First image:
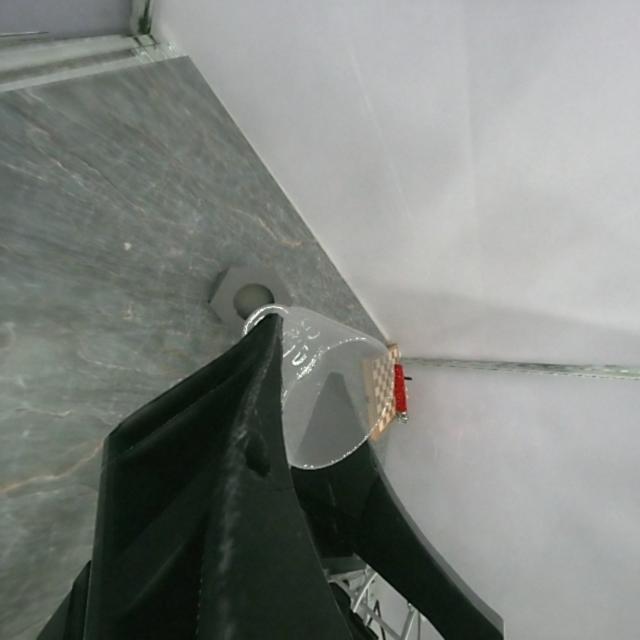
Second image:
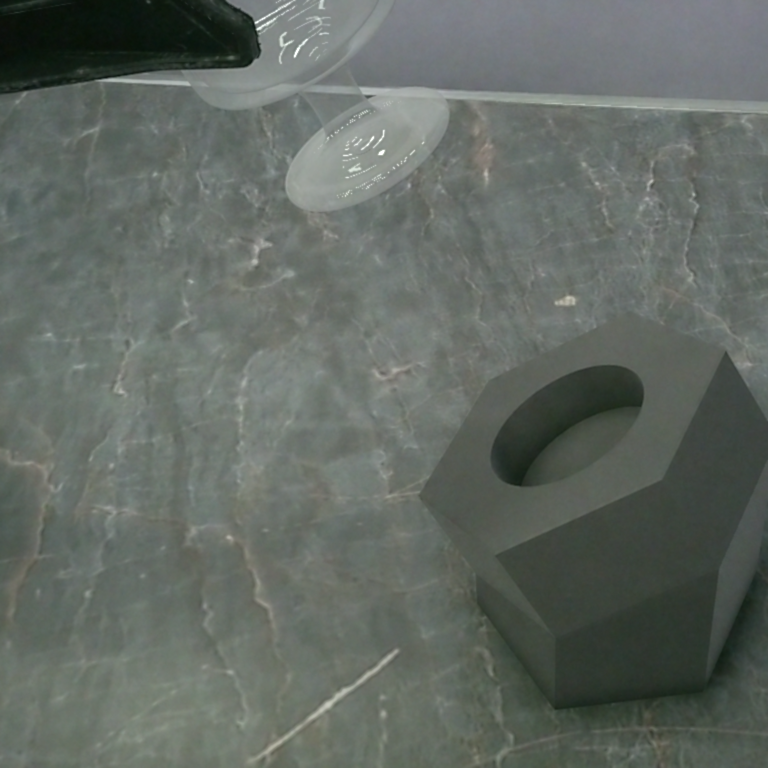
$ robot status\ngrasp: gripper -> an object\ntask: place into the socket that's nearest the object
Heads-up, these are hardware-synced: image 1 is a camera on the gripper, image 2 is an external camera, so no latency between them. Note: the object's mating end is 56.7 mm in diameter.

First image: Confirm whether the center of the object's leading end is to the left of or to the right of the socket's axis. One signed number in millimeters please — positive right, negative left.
4
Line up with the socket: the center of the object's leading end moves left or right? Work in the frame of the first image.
Left
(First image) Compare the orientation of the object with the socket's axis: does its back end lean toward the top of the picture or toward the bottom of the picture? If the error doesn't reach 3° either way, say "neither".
neither
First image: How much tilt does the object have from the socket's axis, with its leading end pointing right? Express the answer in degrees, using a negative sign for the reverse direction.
-6
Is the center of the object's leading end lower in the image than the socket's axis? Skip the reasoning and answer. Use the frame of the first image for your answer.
Yes
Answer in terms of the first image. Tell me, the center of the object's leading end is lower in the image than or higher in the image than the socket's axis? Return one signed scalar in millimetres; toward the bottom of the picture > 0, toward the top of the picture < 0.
5
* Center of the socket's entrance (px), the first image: [254, 303]
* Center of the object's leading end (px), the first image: [273, 332]
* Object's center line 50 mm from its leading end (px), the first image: [293, 352]
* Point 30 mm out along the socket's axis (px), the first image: [257, 307]
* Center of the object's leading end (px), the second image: [370, 154]
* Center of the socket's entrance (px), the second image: [565, 424]
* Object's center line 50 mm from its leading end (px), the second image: [288, 20]
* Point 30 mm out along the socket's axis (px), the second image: [523, 360]
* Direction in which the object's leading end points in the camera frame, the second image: [0.47, 0.70, 0.54]
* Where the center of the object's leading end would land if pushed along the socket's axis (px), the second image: [560, 436]
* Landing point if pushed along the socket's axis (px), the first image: [257, 306]
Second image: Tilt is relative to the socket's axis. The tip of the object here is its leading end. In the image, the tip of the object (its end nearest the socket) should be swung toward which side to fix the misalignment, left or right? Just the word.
right
